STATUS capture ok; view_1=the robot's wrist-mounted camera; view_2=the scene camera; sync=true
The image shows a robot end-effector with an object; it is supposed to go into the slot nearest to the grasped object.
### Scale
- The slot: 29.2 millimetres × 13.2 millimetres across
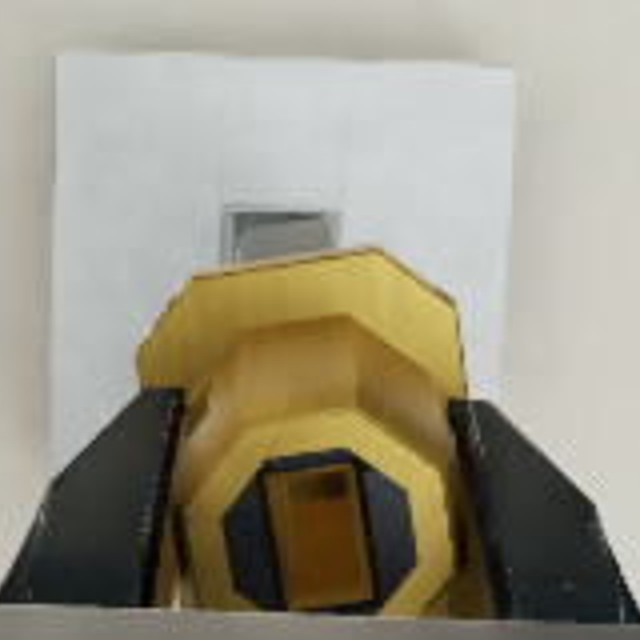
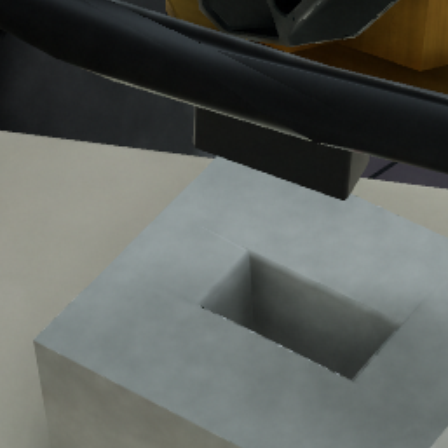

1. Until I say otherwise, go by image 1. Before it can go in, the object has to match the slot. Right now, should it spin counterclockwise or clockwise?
clockwise

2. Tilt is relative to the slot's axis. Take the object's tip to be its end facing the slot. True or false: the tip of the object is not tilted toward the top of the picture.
False

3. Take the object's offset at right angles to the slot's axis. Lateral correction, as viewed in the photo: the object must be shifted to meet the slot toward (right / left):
Left

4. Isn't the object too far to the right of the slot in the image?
Yes

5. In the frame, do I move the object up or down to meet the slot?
down
